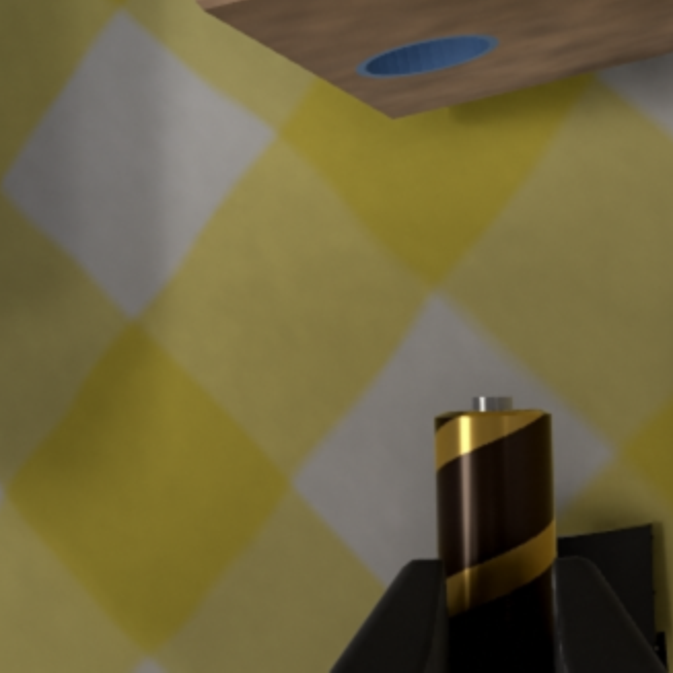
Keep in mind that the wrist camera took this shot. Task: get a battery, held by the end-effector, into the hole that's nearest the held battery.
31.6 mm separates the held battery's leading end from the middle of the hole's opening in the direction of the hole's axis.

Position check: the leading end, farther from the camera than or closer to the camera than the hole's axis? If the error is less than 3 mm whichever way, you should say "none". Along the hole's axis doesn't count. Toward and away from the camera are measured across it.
none
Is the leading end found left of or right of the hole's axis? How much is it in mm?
Left, 0.6 mm
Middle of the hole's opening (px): (427,56)
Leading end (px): (492,396)
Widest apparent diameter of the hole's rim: 128 px
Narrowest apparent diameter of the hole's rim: 28 px
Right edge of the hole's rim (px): (490,44)
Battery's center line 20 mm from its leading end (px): (498,631)
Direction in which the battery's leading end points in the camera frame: [-0.03, -0.99, 0.16]
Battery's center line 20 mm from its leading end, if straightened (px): (540,625)
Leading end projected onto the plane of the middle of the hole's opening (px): (420,53)
